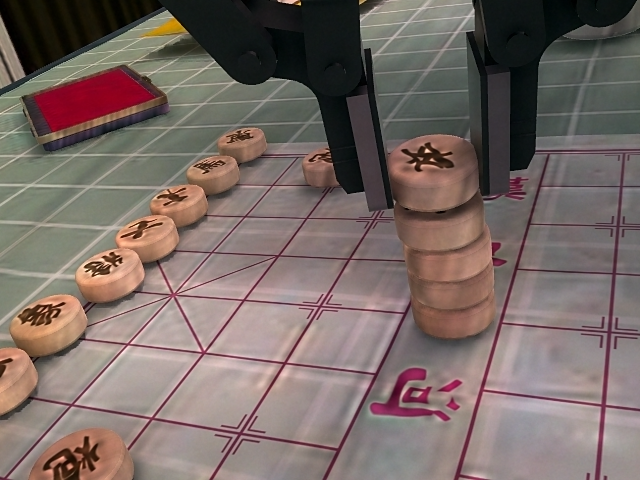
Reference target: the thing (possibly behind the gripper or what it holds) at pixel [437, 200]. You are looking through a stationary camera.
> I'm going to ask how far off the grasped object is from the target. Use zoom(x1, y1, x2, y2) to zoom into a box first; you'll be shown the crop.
zoom(360, 130, 520, 290)
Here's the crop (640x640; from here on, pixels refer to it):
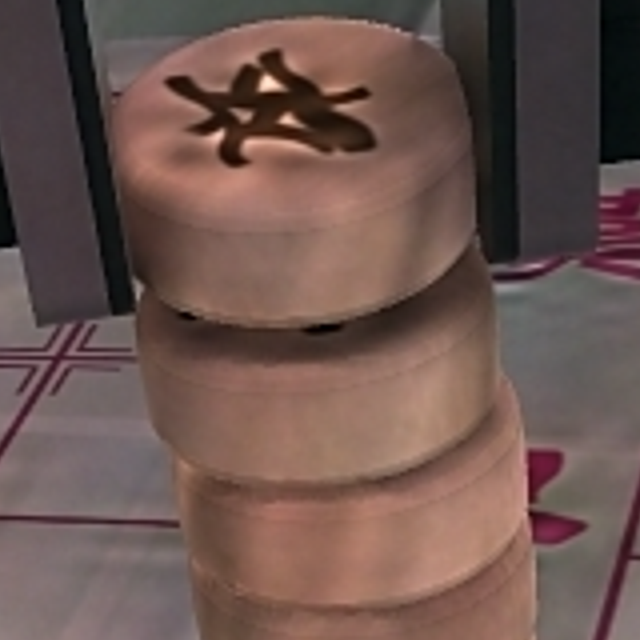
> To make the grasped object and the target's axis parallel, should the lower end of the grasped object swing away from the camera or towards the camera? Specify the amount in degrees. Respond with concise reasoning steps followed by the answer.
Lower end at (297, 228)
10 mm back along its center line: (285, 105)
If it were straight, that would be at (280, 96)
The difference has a component of 8.3 px towards the camera
At about 6.19 px/mm, that's 8.3 / 6.19 = 1.3 mm
Its tail end leans asin(1.3 / 10) = 7° that way, so its lower end points away from the camera
Answer: 7° towards
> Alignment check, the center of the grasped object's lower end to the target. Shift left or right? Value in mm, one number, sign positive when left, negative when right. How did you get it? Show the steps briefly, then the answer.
Lower end at (297, 228), target at (308, 281)
Gap along the axis ≈ 4.4 mm
Pushed straight on, it lands at (304, 283)
Its miss has a component of 4.1 px left
Scale that way ≈ 14.5 px/mm
Offset = 4.1 / 14.5 = 0.3 mm
Answer: -0.3
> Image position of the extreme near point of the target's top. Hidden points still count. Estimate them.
(320, 369)
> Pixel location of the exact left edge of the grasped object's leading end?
(117, 249)
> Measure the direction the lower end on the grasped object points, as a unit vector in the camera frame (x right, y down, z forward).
[0.18, 0.77, 0.61]
